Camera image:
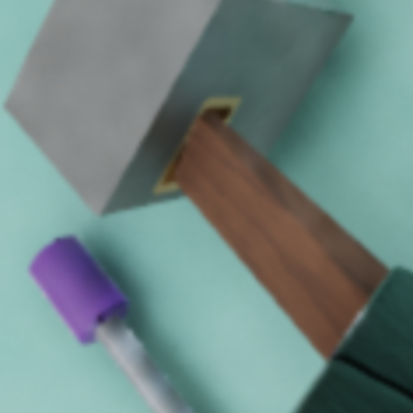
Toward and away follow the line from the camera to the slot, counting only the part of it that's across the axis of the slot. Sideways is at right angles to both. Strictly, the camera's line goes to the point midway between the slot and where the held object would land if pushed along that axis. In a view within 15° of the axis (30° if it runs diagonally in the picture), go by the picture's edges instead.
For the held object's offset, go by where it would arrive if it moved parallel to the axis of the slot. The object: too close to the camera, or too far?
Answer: Too close
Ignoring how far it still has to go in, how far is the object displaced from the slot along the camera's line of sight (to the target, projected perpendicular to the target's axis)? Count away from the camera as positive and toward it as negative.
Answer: -5.2 mm
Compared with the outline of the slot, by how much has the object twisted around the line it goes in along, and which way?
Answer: Anticlockwise, 14°.
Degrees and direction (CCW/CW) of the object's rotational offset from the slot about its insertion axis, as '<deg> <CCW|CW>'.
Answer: 14 CCW
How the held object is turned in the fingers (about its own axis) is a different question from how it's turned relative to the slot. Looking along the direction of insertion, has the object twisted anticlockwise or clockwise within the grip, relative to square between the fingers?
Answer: anticlockwise
